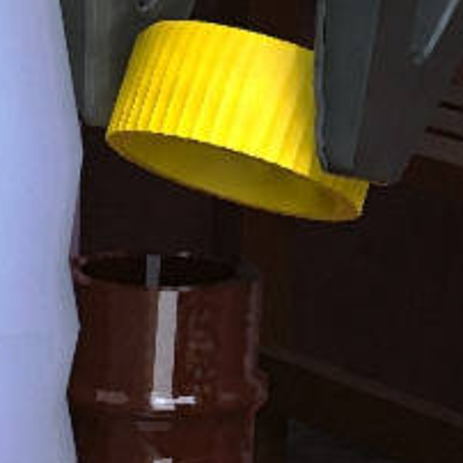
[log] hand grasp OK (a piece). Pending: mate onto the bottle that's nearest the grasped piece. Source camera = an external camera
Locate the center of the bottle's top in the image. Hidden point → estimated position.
(158, 270)
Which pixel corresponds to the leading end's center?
(232, 176)
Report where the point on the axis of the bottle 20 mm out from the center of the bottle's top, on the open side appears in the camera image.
(162, 106)
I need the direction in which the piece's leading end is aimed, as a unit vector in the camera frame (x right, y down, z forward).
[-0.30, 0.94, -0.13]
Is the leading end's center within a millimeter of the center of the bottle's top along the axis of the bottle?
no
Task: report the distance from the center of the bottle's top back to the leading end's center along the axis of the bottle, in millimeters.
13.5
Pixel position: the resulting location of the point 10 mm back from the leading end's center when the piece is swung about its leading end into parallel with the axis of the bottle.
(234, 92)
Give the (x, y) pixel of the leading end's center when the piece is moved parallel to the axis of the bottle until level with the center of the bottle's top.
(229, 288)
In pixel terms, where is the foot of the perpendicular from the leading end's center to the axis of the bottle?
(161, 160)
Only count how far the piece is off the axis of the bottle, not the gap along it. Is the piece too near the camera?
Yes
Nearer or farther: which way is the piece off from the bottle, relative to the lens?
Nearer
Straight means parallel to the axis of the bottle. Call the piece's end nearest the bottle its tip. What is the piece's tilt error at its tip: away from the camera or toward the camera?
The tip is off by 21° toward the camera.
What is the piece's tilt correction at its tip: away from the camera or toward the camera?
The tip needs 21° away from the camera.
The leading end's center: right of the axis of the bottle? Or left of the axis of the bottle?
right
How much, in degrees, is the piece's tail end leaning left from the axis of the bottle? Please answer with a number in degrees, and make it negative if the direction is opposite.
-15
